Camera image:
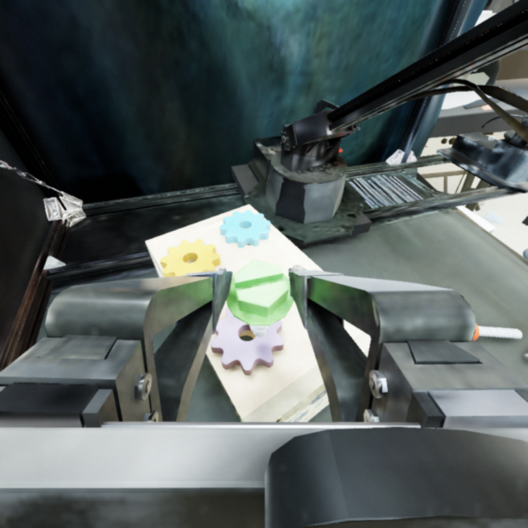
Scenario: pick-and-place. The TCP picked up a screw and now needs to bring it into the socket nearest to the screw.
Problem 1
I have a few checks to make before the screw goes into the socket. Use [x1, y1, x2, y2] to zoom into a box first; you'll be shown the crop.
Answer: [190, 270, 300, 380]
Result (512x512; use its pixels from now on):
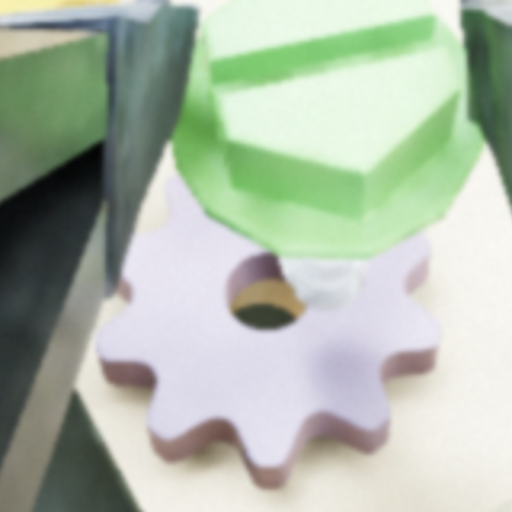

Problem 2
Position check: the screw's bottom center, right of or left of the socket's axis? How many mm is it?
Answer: 8.7 mm right

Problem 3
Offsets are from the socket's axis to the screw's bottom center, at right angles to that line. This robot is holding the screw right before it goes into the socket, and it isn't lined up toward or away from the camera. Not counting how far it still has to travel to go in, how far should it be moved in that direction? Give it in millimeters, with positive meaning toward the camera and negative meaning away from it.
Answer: -7.1 mm

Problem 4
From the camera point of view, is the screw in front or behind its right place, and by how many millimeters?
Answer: In front, 7.1 mm

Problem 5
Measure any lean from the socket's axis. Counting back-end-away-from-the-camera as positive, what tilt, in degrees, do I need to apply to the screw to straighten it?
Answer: 9 degrees

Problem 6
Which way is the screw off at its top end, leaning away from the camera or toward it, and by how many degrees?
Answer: Toward the camera, 9°

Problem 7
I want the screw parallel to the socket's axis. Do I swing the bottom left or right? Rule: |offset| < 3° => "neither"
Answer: neither
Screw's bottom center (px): (326, 273)
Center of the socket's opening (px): (268, 290)
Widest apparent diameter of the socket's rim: 86 px
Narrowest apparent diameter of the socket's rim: 77 px
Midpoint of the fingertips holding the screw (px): (329, 20)
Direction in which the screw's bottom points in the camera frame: [-0.03, 0.57, 0.82]
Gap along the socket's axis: 16.4 mm
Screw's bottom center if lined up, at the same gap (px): (264, 232)
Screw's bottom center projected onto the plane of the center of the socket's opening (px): (326, 330)
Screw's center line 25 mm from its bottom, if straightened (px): (327, 171)
